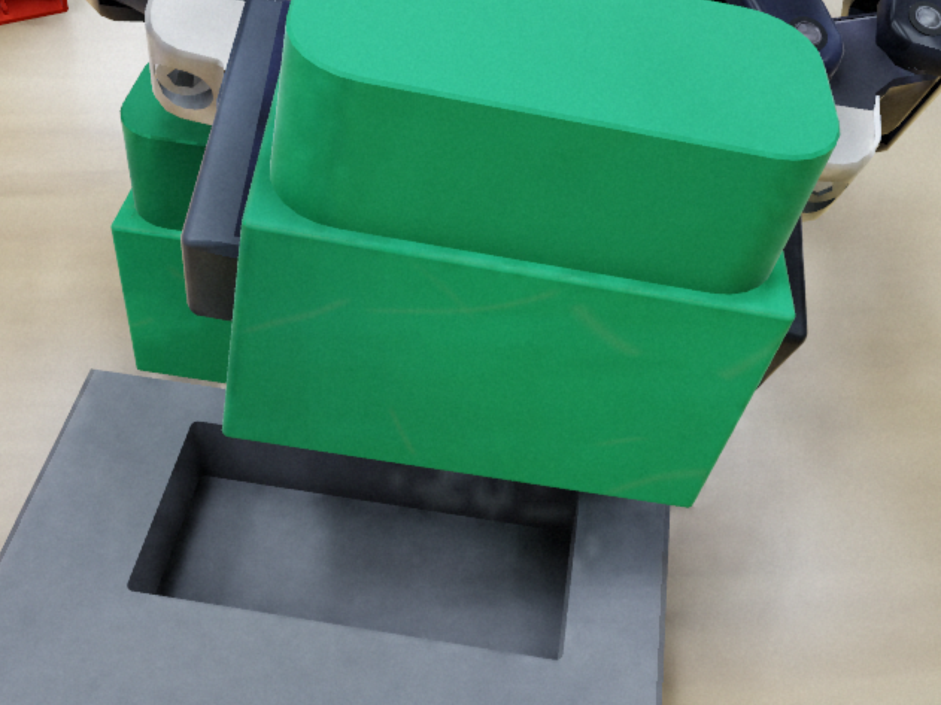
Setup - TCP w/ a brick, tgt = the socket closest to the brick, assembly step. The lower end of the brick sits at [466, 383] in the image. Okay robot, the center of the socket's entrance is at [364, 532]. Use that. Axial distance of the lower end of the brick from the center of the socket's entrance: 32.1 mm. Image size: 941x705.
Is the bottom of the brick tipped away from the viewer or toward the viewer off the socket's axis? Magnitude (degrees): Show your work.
If it were straight, the brick would be seen about 42° from end-on
It's seen about 42° from end-on
Its back end leans 42 - 42 = 0°
Answer: 0 deg

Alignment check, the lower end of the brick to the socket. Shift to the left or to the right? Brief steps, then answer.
Bottom at [466, 383], socket at [364, 532]
Gap along the axis ≈ 32.1 mm
Pushed straight in, it lands at [455, 520]
Its miss has a component of 90.9 px to the right
Scale that way ≈ 6.43 px/mm
Offset = 90.9 / 6.43 = 14.1 mm
Answer: Left

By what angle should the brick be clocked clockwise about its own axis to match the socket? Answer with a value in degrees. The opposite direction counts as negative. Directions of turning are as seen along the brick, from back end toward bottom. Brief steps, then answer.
Across its bottom, its midline runs from [241, 347] to [684, 418]
Matched to the socket, that would run from [246, 329] to [685, 437]
So it's rolled about 6° anticlockwise
Answer: 6

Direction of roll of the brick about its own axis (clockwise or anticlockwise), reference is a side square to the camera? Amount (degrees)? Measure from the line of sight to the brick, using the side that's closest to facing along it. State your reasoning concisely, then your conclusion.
Across its bottom, its midline runs from [241, 347] to [684, 418]
Square to the camera, that would run from [250, 319] to [684, 448]
So it's rolled about 10° anticlockwise
Answer: 10 deg anticlockwise

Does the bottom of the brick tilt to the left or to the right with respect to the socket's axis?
Left

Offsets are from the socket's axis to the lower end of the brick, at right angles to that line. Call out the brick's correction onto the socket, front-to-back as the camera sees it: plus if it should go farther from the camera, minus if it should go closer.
-2.8 mm

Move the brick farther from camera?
No

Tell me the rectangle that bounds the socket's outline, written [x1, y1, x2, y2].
[124, 420, 581, 661]

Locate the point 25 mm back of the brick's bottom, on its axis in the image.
[504, 256]

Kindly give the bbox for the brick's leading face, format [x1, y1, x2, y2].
[220, 268, 693, 509]

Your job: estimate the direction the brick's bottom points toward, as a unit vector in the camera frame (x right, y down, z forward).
[-0.19, 0.69, 0.69]

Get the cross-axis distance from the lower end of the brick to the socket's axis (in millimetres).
14.4
